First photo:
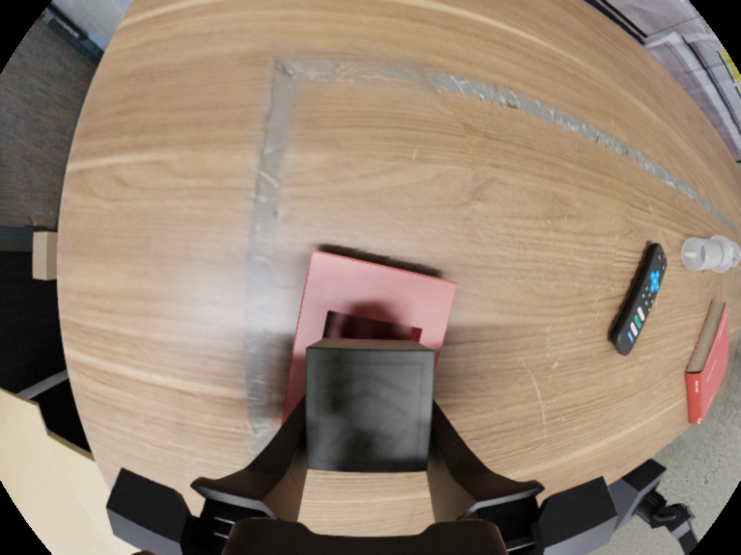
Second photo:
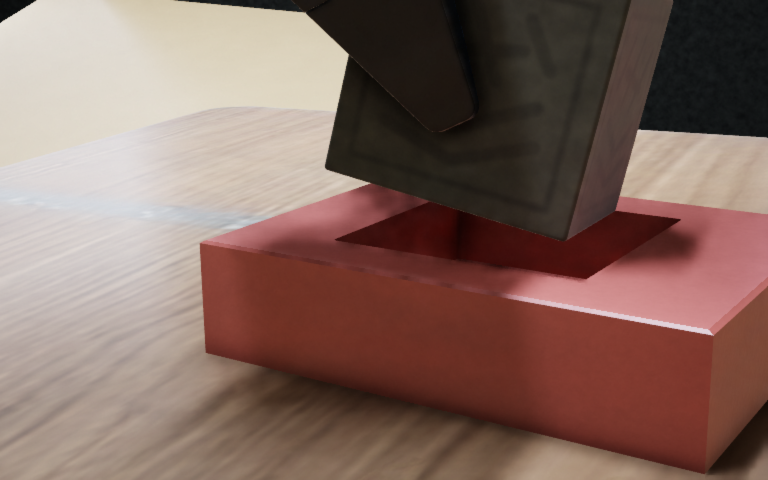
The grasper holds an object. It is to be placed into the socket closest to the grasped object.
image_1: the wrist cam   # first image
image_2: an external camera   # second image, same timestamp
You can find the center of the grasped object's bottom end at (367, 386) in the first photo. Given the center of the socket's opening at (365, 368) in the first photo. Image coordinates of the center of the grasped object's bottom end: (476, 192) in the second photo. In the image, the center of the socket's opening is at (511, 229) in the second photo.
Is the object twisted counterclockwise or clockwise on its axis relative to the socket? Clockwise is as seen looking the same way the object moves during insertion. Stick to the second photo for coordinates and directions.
counterclockwise

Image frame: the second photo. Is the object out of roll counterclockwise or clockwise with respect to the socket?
counterclockwise
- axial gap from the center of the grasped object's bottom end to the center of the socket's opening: 8 mm
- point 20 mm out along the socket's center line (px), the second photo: (513, 143)
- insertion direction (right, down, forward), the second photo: [0.01, 0.96, 0.27]
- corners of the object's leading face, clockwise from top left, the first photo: (323, 337), (414, 340), (410, 430), (322, 428)
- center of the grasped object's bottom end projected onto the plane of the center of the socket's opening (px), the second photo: (476, 227)

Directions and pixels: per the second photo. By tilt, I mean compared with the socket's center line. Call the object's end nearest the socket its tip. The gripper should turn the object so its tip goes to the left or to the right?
So the tip goes to the right.

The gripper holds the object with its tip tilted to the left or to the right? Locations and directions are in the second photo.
The tip is tilted to the left.
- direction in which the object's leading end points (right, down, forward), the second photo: [-0.22, 0.95, 0.24]
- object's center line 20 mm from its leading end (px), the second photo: (497, 107)
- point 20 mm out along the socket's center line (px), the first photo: (369, 382)
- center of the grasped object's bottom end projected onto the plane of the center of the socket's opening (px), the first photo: (366, 380)

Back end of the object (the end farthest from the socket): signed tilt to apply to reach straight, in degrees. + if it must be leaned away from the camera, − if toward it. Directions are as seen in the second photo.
-3°

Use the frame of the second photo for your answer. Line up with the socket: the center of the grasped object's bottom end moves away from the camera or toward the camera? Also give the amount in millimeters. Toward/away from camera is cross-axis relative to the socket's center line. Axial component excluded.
2 mm toward

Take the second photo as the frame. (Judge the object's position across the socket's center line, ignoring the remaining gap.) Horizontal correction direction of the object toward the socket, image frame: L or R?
R

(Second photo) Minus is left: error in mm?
-8 mm
